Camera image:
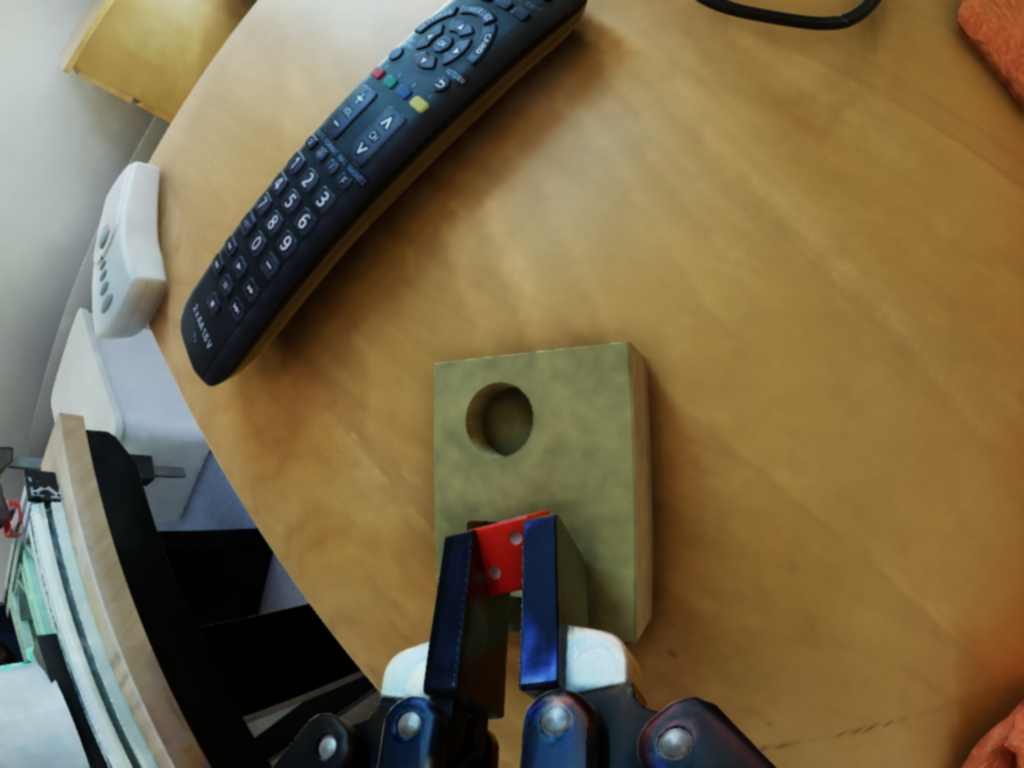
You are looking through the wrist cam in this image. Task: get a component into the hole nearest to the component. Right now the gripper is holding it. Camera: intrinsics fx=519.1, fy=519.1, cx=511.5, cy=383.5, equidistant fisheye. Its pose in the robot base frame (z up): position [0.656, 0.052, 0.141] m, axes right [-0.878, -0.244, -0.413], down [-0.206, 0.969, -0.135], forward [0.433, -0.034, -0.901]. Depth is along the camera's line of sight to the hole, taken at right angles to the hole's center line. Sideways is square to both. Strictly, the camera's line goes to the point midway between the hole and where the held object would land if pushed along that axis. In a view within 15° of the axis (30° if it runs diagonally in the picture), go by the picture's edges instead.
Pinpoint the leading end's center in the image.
(528,547)

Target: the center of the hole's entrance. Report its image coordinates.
(500,559)

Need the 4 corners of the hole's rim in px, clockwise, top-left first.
(466,520), (535,523), (536,598), (468,591)

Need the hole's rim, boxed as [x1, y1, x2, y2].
[466, 520, 536, 598]

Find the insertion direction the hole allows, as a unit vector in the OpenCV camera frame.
[0.41, 0.14, 0.90]

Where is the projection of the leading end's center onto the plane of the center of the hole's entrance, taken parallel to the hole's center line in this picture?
(531,546)

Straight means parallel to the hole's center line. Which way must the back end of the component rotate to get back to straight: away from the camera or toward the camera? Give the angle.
Away from the camera, 4°

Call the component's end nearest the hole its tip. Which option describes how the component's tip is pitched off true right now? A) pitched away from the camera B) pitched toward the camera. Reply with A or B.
A

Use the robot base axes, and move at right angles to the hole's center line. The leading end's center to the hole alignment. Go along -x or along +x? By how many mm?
7 mm +x

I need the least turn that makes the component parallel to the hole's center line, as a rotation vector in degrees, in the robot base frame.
[-2, 4, 0]

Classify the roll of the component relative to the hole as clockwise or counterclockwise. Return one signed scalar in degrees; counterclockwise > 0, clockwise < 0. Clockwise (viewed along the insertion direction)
15

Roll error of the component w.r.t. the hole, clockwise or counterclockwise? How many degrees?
15° counterclockwise

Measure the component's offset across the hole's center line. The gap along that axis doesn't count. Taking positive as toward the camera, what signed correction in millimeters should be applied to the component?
-9 mm

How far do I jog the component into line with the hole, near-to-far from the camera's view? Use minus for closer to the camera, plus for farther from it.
+9 mm

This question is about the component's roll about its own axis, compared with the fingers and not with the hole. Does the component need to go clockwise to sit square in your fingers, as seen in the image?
Yes

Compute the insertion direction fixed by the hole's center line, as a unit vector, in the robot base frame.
[0.00, 0.00, -1.00]

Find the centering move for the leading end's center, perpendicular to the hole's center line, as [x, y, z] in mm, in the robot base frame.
[6.9, 6.0, 0.0]
